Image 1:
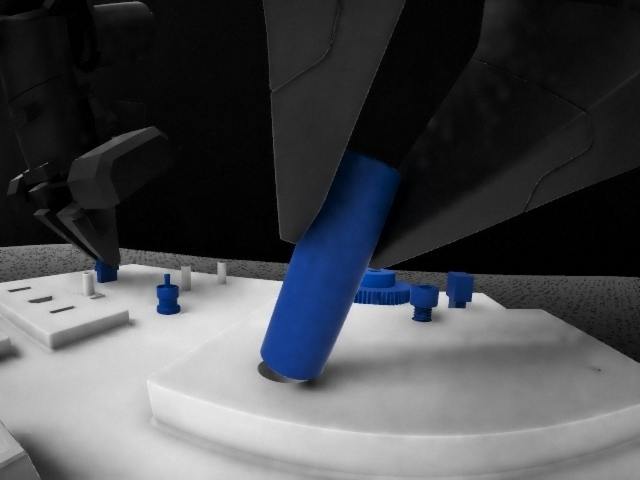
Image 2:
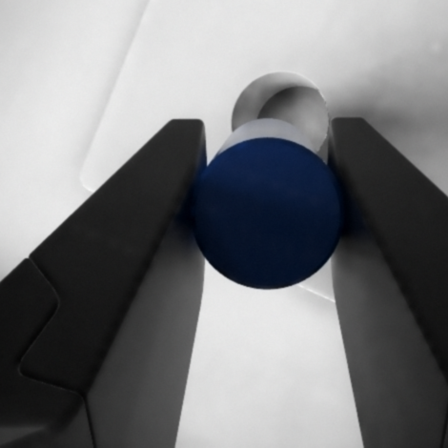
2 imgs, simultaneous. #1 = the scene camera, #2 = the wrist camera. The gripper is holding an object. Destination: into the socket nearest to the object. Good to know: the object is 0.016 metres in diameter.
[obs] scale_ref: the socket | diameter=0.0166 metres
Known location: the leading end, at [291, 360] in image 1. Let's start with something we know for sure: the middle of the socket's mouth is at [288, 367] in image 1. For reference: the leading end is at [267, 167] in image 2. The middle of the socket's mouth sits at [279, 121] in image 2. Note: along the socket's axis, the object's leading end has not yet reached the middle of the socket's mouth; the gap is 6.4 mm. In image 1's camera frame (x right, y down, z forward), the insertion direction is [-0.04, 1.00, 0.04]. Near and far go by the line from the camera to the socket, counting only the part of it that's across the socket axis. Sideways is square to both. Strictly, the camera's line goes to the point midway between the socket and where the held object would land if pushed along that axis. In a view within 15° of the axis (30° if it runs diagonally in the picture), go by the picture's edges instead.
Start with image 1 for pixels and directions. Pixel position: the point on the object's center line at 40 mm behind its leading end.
[351, 202]
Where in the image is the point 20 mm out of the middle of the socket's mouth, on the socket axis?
[289, 298]
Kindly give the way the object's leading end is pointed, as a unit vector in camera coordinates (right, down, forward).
[-0.34, 0.93, 0.16]
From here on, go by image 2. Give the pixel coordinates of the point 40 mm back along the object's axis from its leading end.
[267, 202]
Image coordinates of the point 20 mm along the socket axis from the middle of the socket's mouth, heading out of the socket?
[243, 103]
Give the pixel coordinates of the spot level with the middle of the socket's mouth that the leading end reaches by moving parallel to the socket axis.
[277, 170]
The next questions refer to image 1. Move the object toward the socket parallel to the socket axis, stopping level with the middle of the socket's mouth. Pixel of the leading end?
[291, 382]
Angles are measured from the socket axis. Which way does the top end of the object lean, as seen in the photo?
Right
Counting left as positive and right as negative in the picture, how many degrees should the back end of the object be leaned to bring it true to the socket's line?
16.7°
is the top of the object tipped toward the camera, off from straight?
yes
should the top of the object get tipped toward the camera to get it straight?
no
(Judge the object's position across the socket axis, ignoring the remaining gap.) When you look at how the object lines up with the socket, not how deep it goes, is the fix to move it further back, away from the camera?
Yes
